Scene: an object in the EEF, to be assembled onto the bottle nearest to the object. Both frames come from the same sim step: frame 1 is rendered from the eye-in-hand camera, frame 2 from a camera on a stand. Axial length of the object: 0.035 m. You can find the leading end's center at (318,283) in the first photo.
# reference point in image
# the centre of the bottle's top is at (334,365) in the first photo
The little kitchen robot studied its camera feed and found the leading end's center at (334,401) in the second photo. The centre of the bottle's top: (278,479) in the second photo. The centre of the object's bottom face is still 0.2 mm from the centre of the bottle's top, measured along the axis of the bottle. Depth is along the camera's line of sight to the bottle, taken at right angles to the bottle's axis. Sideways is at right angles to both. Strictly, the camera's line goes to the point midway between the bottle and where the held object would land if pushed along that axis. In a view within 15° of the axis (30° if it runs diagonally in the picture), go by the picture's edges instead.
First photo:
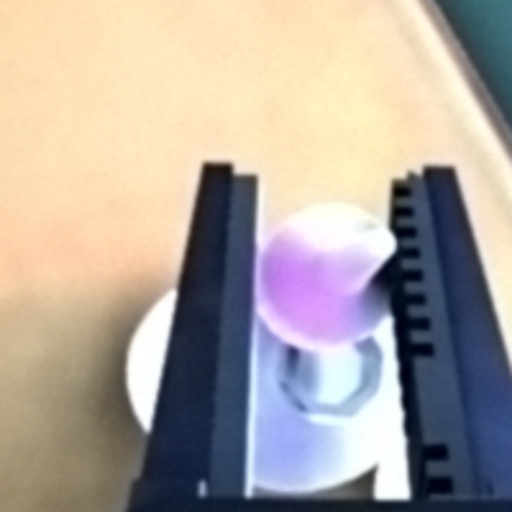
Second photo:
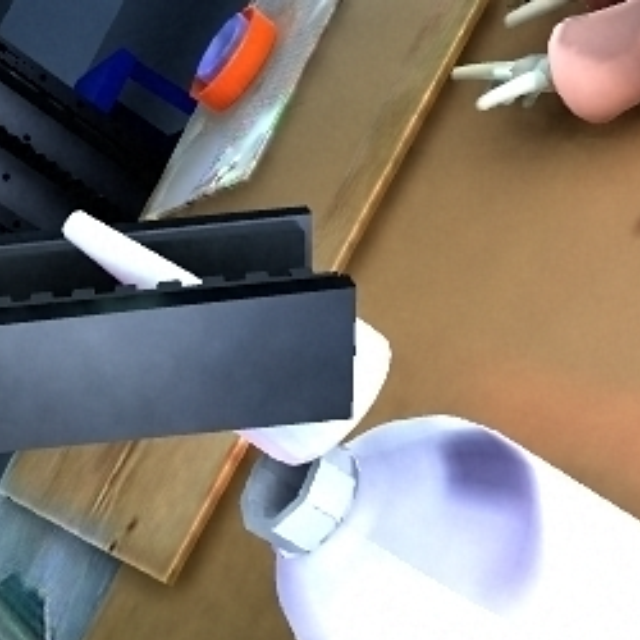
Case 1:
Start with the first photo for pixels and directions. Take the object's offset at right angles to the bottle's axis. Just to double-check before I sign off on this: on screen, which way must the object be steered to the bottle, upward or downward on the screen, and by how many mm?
Downward, 10.0 mm

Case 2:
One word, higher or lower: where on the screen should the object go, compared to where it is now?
lower

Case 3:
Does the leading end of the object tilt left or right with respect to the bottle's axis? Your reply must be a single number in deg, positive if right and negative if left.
1

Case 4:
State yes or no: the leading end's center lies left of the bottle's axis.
Yes

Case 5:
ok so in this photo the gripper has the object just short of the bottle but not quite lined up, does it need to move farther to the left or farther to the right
farther to the right
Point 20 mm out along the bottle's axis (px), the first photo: (369,358)
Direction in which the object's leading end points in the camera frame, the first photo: [-0.16, 0.23, 0.96]
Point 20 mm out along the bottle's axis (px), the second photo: (133,391)
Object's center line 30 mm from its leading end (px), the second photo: (110,246)
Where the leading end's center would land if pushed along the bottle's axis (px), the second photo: (336,402)
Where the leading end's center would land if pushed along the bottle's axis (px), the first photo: (317,284)

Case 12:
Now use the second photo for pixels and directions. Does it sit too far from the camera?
No.

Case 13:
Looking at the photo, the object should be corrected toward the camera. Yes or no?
No
